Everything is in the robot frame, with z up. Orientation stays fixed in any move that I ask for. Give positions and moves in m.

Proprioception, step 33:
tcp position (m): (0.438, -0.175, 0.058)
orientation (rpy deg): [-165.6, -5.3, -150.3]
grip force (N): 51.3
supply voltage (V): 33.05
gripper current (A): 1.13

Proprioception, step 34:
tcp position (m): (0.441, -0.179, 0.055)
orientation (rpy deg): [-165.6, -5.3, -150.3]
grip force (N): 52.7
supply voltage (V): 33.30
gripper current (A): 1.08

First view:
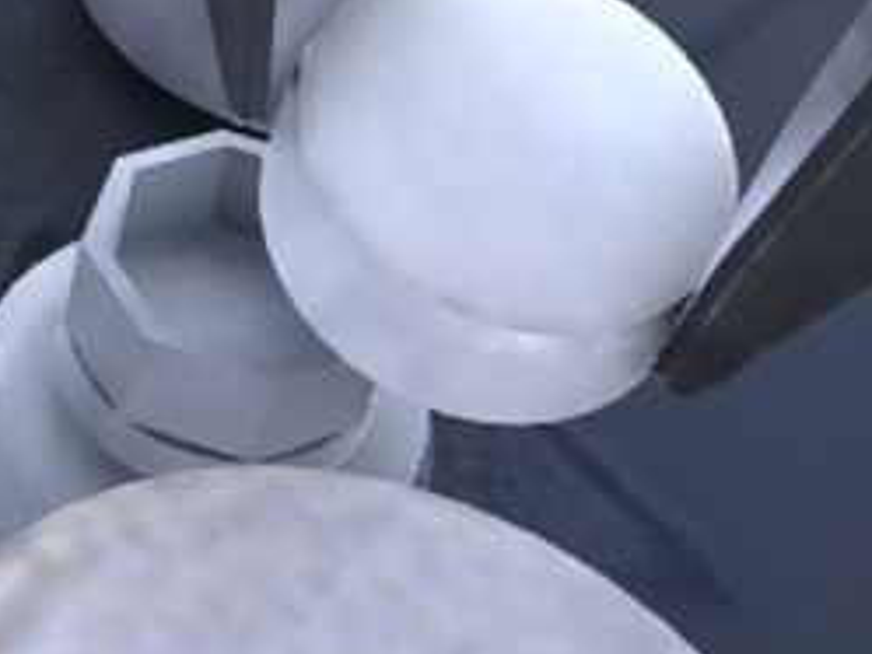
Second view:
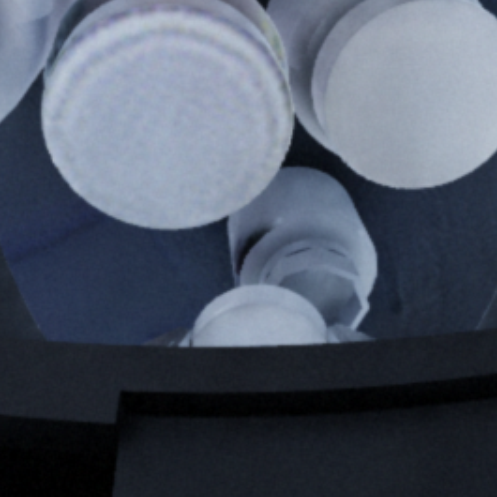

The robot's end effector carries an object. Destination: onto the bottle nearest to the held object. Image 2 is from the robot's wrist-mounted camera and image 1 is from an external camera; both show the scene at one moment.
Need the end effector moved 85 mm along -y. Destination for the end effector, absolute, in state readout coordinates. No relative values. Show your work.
Now at (0.441, -0.179, 0.055)
Move by (0.000, -0.085, 0.000)
x: 0.441 + 0.000 = 0.441
y: -0.179 - 0.085 = -0.264
z: 0.055 + 0.000 = 0.055
Answer: (0.441, -0.264, 0.055)
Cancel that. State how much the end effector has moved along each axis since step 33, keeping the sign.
(0.003, -0.004, -0.003)
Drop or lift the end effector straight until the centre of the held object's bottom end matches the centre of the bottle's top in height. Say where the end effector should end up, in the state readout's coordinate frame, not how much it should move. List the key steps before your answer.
Now at (0.441, -0.179, 0.055)
Move by (0.000, 0.000, -0.008)
x: 0.441 + 0.000 = 0.441
y: -0.179 + 0.000 = -0.179
z: 0.055 - 0.008 = 0.047
Answer: (0.441, -0.179, 0.047)
